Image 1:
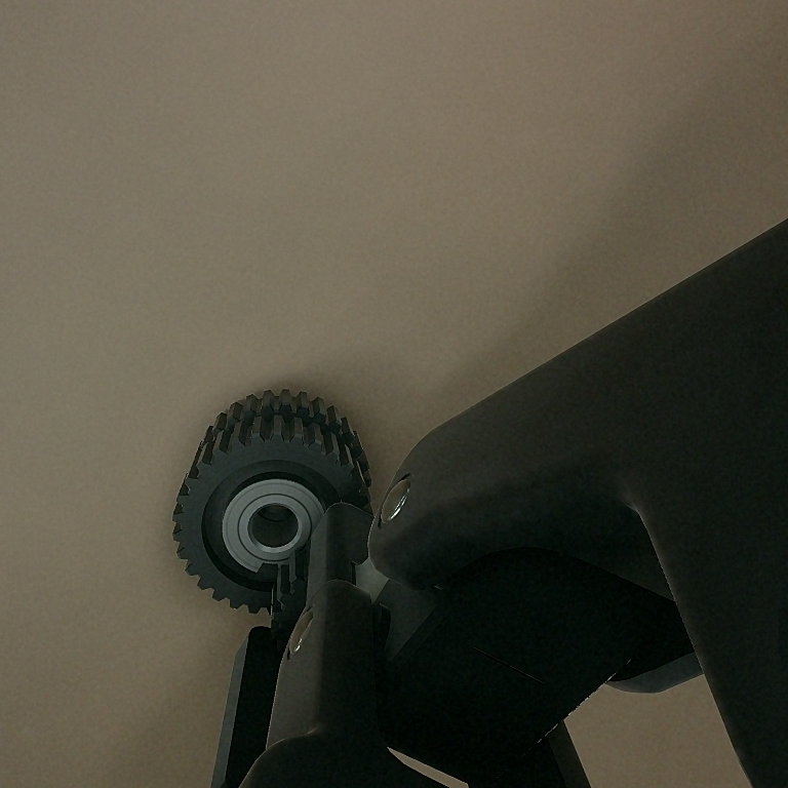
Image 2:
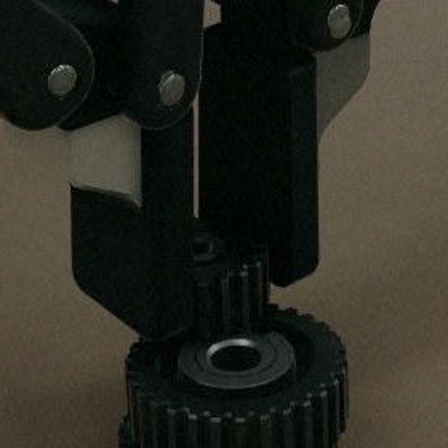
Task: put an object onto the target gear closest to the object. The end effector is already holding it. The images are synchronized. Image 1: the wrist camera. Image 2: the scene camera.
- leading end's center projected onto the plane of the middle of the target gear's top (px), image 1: (338, 590)
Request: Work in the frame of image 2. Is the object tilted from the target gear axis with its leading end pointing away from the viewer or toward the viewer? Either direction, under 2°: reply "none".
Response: none
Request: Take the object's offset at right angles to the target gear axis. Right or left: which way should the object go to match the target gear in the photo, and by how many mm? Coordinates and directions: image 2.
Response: Right, 5 mm
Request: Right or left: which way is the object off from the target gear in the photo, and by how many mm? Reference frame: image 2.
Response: Left, 5 mm
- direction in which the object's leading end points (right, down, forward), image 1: [-0.14, -0.23, 0.96]
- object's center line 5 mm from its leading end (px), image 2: (196, 273)
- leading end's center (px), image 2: (197, 301)
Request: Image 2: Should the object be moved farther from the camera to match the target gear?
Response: No
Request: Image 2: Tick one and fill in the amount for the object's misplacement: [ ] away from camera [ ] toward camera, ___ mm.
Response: Away from camera, 15 mm
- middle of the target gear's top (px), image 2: (235, 355)
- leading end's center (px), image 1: (339, 592)
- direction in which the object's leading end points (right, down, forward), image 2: [0.03, 0.92, 0.39]
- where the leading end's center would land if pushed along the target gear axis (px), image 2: (197, 304)
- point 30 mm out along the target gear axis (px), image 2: (227, 169)
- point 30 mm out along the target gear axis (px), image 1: (271, 632)
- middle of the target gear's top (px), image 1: (275, 527)
